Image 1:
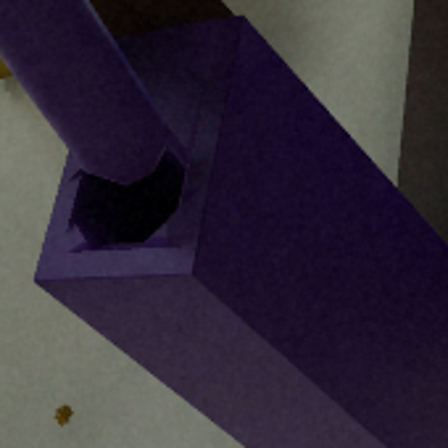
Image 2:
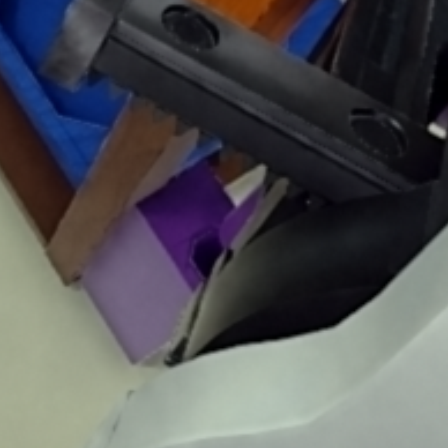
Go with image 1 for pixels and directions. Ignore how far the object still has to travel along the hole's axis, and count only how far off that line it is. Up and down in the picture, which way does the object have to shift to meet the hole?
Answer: Down
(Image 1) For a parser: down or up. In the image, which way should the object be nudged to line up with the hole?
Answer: down
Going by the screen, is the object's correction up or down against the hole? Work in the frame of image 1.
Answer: The correction is down on the screen.
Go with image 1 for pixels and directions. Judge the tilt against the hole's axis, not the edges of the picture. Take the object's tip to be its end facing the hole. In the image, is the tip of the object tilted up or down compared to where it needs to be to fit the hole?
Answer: down
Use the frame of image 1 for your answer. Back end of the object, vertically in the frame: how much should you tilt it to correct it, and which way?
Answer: 8°, down
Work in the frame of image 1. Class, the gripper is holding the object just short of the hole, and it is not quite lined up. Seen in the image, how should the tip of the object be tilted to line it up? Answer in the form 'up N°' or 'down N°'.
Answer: up 8°
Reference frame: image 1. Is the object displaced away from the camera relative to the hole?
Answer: No
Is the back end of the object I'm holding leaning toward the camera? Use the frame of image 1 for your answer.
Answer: Yes.
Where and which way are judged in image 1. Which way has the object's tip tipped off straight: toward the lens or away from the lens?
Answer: Away from the lens, by 6°.
